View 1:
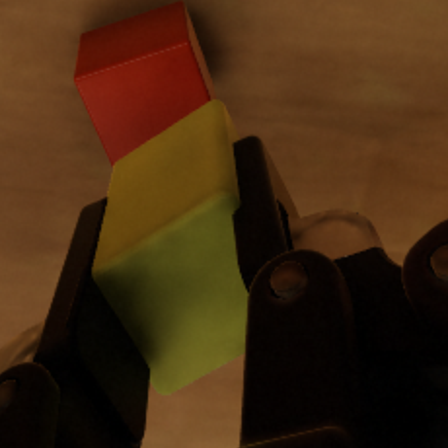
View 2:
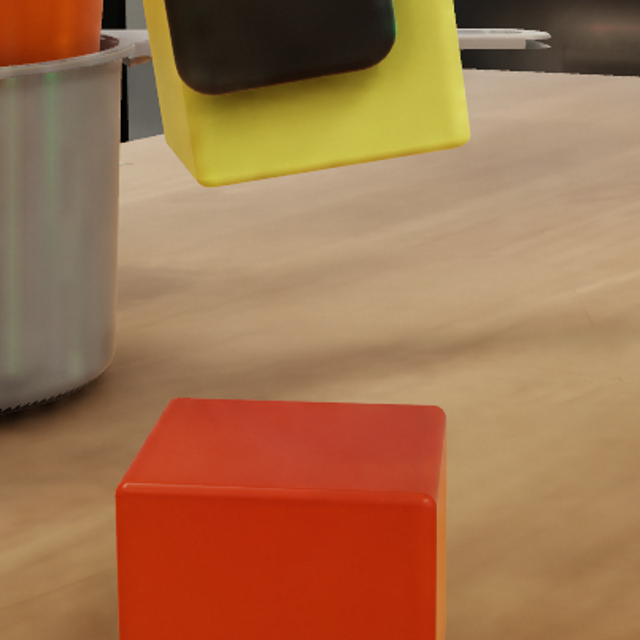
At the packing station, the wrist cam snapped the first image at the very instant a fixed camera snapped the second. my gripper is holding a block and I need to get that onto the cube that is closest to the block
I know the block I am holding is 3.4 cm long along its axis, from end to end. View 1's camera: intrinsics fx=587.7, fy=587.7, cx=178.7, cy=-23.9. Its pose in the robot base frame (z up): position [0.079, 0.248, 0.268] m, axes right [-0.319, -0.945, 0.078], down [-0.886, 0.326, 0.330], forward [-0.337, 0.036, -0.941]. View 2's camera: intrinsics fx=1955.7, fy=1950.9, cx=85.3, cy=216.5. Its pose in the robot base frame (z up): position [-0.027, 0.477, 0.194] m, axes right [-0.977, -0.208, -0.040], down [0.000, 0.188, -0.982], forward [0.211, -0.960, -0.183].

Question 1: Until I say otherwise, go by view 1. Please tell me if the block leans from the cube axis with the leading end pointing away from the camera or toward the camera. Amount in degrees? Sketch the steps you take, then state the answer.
If it were straight, the block would be seen about 39° from end-on
It's seen about 33° from end-on
Its back end leans 39 - 33 = 6° toward the camera, so its leading end points away from the camera
So: away, 6 degrees
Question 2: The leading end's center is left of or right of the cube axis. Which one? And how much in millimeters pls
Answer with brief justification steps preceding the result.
Leading end at [192, 181], cube at [150, 109]
Gap along the axis ≈ 30.8 mm
Pushed straight on, it lands at [181, 106]
Its miss has a component of 31.0 px right
Scale that way ≈ 3.7 px/mm
Offset = 31.0 / 3.7 = 8.4 mm
So: right, 8.4 mm
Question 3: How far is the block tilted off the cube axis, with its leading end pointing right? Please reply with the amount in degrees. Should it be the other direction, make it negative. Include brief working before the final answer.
Leading end at [192, 181]
30 mm back along its center line: [194, 282]
If it were straight, that would be at [209, 294]
The difference has a component of 14.6 px left
At about 5.78 px/mm, that's 14.6 / 5.78 = 2.5 mm
Its back end leans asin(2.5 / 30) = 5° that way, so its leading end points right
So: 5
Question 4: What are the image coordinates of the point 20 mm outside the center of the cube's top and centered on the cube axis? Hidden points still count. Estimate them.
[153, 155]
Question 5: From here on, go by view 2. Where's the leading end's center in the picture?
[309, 148]
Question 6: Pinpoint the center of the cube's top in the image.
[288, 440]
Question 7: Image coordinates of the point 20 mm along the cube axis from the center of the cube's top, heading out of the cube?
[284, 260]
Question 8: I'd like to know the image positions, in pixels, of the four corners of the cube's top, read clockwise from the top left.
[166, 395], [445, 400], [435, 493], [112, 484]
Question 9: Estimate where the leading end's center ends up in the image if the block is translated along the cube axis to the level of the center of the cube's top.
[314, 419]
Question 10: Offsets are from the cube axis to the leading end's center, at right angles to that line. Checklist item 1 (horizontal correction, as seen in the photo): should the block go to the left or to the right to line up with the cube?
Left
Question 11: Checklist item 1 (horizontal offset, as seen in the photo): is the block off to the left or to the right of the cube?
Right
